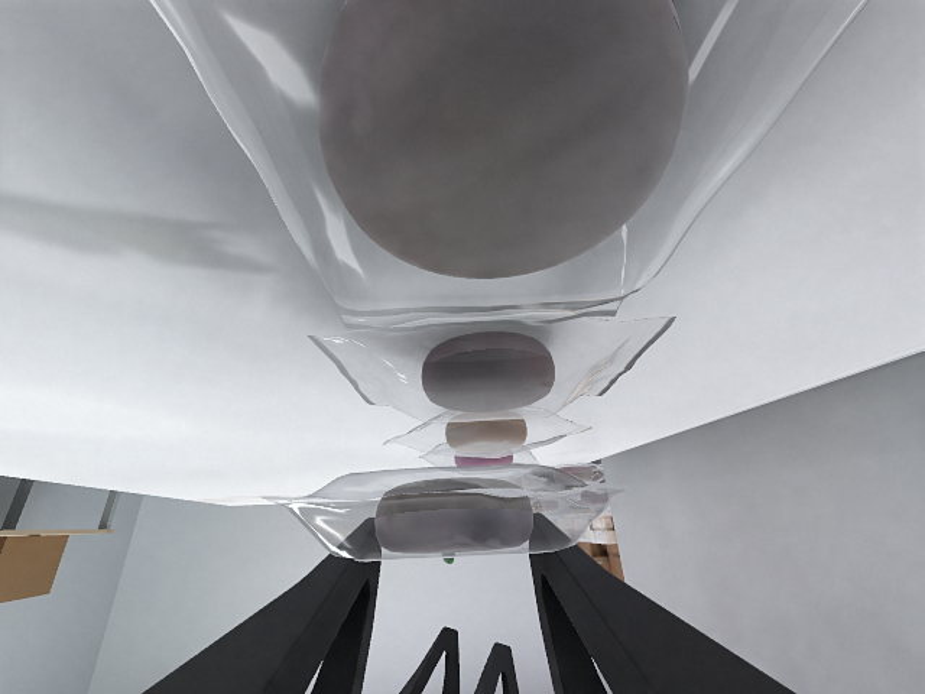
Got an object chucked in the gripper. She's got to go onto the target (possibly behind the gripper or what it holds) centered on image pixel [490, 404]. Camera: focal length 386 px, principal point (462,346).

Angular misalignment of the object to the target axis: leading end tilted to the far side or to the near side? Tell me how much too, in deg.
far side, 4 degrees
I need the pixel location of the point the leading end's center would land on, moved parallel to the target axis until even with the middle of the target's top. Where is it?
(450,405)
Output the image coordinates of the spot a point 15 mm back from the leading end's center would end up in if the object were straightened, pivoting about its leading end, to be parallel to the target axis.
(454,542)
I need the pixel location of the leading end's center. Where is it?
(453,482)
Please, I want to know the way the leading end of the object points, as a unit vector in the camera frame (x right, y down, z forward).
[-0.04, -0.87, 0.48]
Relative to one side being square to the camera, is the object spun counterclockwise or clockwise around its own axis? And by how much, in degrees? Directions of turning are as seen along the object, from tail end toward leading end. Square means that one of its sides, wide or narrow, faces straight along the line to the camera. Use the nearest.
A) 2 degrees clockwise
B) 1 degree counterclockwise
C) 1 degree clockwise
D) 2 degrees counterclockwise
D
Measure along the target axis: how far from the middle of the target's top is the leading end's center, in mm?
22.0 mm
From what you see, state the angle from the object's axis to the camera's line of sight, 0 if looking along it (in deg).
80 degrees
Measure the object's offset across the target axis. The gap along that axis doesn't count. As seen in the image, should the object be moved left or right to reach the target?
Right
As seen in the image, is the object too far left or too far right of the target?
Too far left
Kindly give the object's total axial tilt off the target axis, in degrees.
4 degrees
